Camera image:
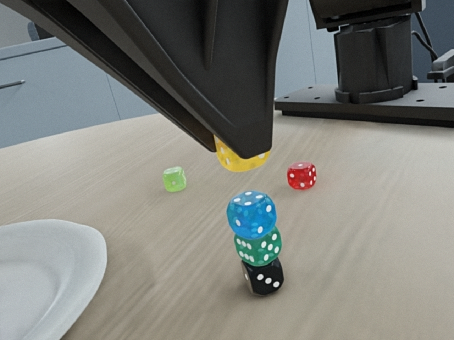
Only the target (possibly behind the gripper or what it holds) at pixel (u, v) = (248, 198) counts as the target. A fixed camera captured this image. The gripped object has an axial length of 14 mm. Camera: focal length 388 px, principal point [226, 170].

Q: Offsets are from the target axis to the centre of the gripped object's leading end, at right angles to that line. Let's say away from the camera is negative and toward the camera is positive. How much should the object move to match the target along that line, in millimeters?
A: -11 mm

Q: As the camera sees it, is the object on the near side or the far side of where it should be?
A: the near side

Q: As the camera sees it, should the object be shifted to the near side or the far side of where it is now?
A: the far side

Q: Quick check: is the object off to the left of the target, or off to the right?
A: It's off to the right.

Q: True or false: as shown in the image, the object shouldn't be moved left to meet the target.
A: False

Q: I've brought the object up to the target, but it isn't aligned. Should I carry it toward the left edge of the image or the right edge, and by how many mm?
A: The left edge, 1 mm
